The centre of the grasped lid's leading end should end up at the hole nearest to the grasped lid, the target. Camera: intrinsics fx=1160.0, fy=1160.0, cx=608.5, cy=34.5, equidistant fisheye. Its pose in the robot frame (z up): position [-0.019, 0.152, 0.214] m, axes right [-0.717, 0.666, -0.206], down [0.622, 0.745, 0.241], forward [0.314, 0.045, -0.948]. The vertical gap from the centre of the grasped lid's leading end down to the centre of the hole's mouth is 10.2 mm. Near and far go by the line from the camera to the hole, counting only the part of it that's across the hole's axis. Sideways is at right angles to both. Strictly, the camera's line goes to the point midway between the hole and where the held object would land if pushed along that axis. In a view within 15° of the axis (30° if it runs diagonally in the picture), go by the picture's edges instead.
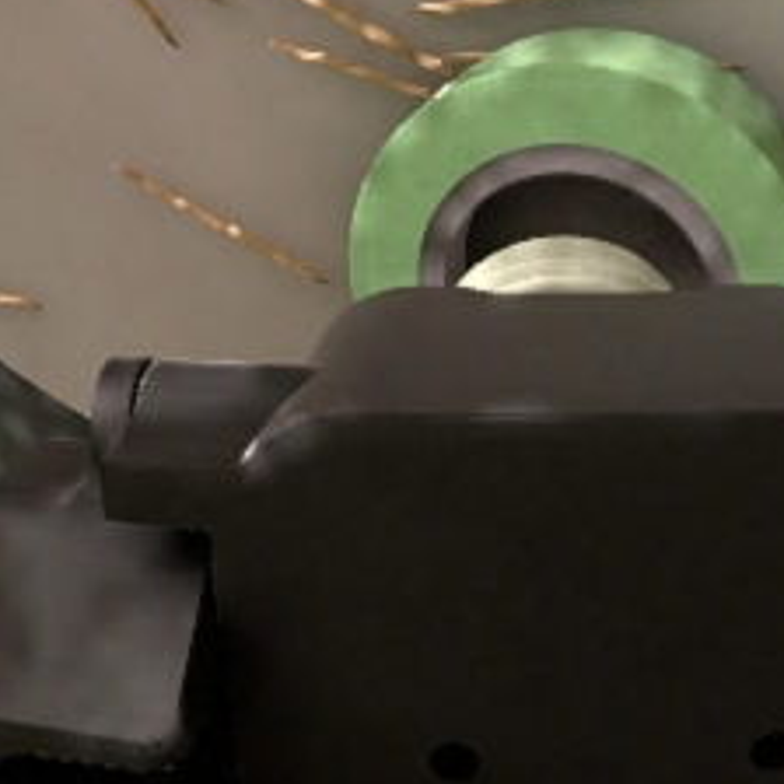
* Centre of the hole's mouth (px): (575, 301)
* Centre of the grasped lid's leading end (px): (562, 352)
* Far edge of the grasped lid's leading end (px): (516, 449)
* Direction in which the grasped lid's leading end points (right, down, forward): [-0.06, -0.25, 0.97]
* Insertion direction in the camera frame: [0.21, -0.24, 0.95]
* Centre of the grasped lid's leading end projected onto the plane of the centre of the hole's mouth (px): (575, 326)
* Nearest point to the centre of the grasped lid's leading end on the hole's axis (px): (562, 326)
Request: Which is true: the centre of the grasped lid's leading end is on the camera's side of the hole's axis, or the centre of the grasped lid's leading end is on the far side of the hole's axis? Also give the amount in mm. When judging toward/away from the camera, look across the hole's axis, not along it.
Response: 4.8 mm to the far side
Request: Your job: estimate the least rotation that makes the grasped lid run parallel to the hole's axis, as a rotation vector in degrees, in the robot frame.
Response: [11, 11, 0]
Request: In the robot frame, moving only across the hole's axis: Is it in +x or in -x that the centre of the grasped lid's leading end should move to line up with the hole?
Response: -x
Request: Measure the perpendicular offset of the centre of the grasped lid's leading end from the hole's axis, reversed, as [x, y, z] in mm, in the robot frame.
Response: [-3.6, -3.9, 0.0]
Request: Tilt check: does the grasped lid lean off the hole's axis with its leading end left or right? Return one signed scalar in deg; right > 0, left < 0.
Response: -14
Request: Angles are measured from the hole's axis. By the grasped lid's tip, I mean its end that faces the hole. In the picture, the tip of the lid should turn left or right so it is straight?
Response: right
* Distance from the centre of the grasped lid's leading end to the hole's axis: 5.3 mm
